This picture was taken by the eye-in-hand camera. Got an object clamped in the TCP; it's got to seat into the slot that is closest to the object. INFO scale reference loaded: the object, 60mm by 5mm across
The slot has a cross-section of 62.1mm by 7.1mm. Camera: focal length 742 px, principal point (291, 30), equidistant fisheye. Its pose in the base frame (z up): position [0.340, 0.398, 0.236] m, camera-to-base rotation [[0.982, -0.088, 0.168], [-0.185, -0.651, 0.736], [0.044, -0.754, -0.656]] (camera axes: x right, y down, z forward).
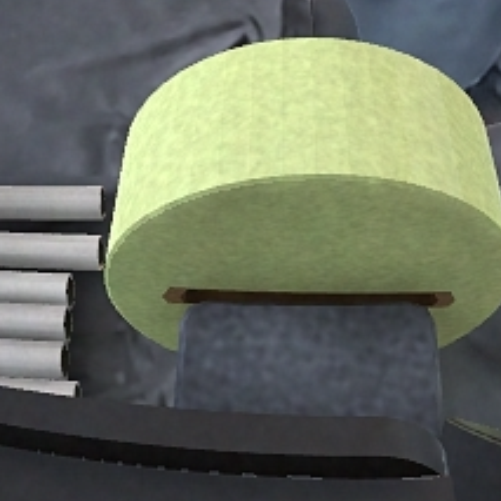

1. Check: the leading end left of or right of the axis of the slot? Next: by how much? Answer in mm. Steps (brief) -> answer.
Leading end at (308, 302), slot at (311, 300)
Gap along the axis ≈ 0.5 mm
Pushed straight in, it lands at (308, 300)
Its miss has a component of 2.8 px left
Scale that way ≈ 4.24 px/mm
Offset = 2.8 / 4.24 = 0.7 mm
Final answer: 0.7 mm left

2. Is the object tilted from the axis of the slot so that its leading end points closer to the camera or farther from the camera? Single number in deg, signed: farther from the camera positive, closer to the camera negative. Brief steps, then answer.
Leading end at (308, 302)
20 mm back along its center line: (309, 382)
If it were straight, that would be at (310, 379)
The difference has a component of 3.8 px farther from the camera
At about 1.61 px/mm, that's 3.8 / 1.61 = 2.4 mm
Its back end leans asin(2.4 / 20) = 7° that way, so its leading end points closer to the camera
Final answer: -7

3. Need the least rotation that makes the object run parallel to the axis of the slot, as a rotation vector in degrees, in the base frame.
[-7, 1, 0]

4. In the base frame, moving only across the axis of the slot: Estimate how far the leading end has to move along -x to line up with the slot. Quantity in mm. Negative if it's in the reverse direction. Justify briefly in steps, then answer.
Move right ≈ 0.7 mm, along [0.98, -0.17, 0.08]
Move farther from the camera ≈ 0.0 mm, along [0.08, -0.01, -1.00]
x: 0.7 × 0.98 + 0.0 × 0.08 = 0.7 mm
Final answer: -0.7

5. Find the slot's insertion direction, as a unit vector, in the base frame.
[0.18, 0.98, 0.00]

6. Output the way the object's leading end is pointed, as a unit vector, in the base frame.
[0.18, 0.98, 0.12]

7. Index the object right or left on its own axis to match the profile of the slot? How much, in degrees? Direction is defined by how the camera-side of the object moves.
3 degrees right

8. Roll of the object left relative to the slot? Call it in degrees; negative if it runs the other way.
+3
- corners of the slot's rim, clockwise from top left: (179, 288), (442, 292), (436, 306), (181, 302)
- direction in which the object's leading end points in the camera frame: [0.00, -0.74, 0.67]
